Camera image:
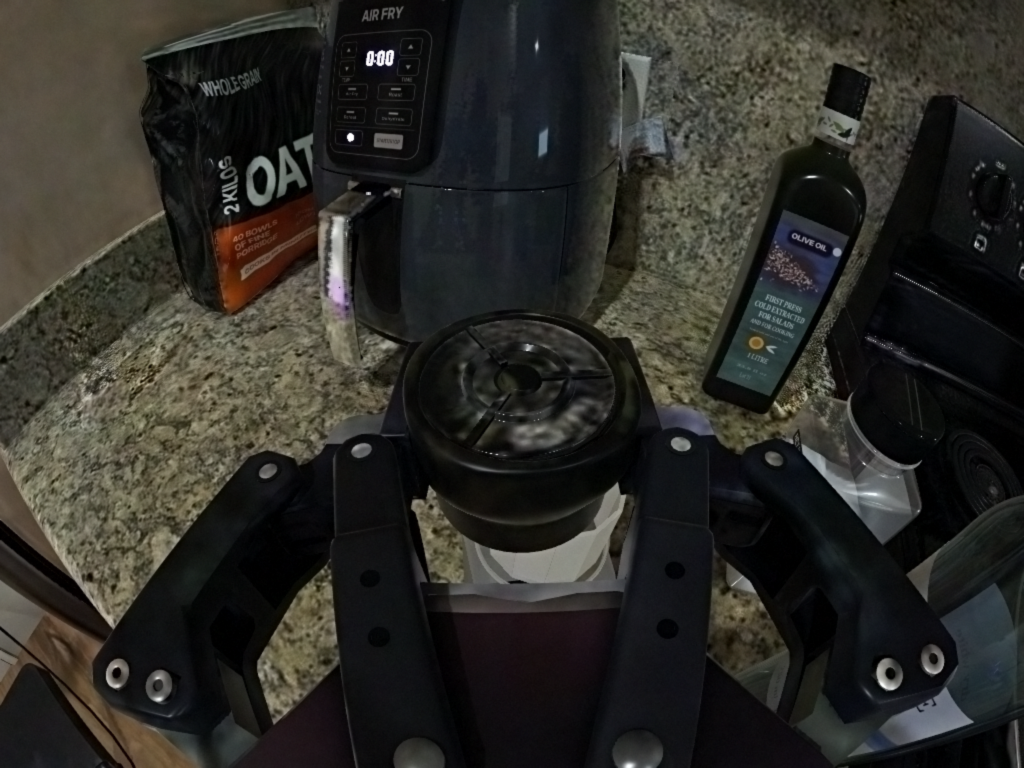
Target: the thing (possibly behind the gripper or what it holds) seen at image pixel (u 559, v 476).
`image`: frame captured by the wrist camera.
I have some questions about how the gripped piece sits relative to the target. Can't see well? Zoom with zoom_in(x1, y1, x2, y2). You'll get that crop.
zoom_in(250, 280, 680, 710)
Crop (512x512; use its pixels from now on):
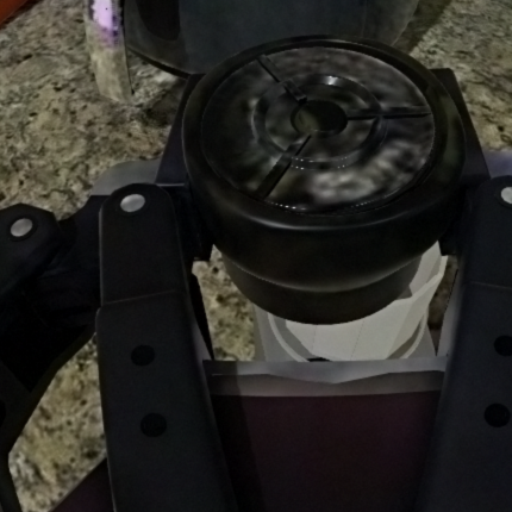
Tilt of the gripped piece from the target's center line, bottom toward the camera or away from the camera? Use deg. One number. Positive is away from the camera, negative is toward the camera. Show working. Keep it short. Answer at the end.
If it were straight, the gripped piece would be seen about 34° from end-on
It's seen about 33° from end-on
Its upper end leans 34 - 33 = 1° toward the camera, so its bottom points away from the camera
So: 1
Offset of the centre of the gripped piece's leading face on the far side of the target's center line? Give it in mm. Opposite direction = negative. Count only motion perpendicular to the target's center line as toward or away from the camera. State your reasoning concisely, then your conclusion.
Bottom at (321, 236), target at (368, 234)
Gap along the axis ≈ 4.5 mm
Pushed straight on, it lands at (319, 246)
Its miss has a component of 21.5 px toward the camera
Scale that way ≈ 3.43 px/mm
Offset = 21.5 / 3.43 = 6.3 mm
So: -6.3
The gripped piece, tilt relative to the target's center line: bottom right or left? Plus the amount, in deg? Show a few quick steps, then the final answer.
Bottom at (321, 236)
30 mm back along its center line: (320, 148)
If it were straight, that would be at (332, 147)
The difference has a component of 12.3 px left
At about 5.29 px/mm, that's 12.3 / 5.29 = 2.3 mm
Its upper end leans asin(2.3 / 30) = 4° that way, so its bottom points right
So: 4° right
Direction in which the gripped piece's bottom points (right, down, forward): [0.02, 0.71, 0.70]
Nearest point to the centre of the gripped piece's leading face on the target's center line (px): (371, 223)
